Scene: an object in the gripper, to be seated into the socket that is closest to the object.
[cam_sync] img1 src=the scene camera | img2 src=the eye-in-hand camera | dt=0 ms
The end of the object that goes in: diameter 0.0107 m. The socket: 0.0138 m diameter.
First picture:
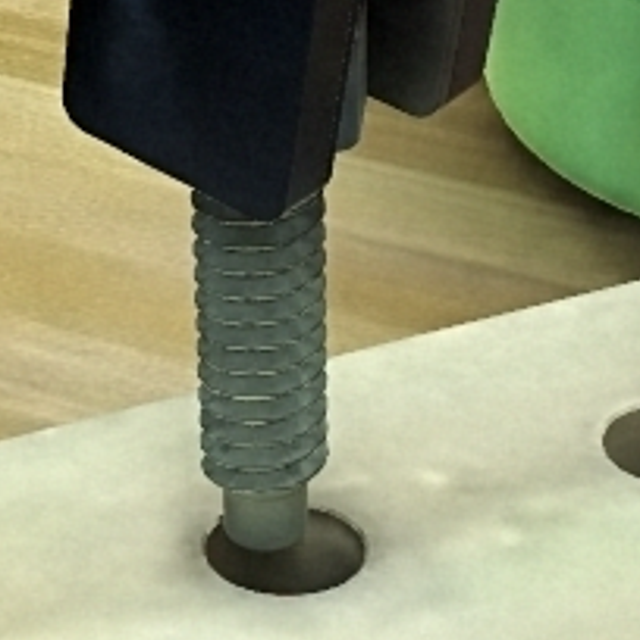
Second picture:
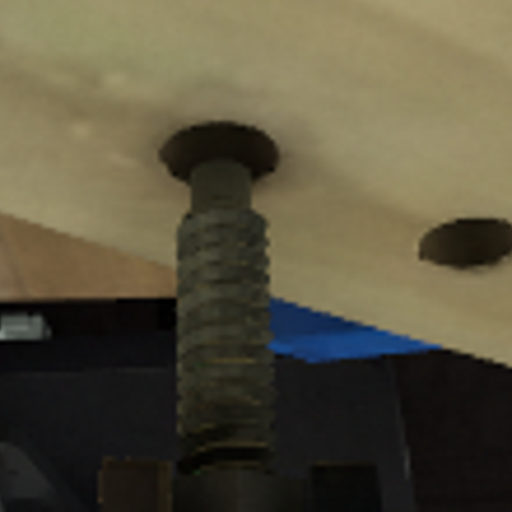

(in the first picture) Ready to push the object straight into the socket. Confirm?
No. Tilt the object's back end 2 degrees right, pivoting on its leading end. Shift the object 1.7 mm right. Then slide it straight in.
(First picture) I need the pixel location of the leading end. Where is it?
[266, 530]
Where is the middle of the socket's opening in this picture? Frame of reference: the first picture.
[284, 546]
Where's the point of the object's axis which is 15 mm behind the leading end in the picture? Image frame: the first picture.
[262, 387]
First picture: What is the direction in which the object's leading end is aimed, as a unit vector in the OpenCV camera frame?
[0.10, 0.84, 0.54]
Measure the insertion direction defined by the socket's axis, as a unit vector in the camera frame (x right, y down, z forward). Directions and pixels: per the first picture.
[0.06, 0.84, 0.54]
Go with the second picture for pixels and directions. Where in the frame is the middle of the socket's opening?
[220, 157]
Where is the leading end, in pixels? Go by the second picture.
[220, 173]
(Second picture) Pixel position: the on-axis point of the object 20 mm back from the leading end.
[224, 321]
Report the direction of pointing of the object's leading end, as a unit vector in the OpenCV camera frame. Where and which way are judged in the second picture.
[-0.01, -0.79, 0.61]
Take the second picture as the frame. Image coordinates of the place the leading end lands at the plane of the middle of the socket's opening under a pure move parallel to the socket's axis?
[220, 166]
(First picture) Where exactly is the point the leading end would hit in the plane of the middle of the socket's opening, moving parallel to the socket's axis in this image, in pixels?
[265, 540]
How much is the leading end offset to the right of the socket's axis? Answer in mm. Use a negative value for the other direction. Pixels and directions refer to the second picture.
0.0
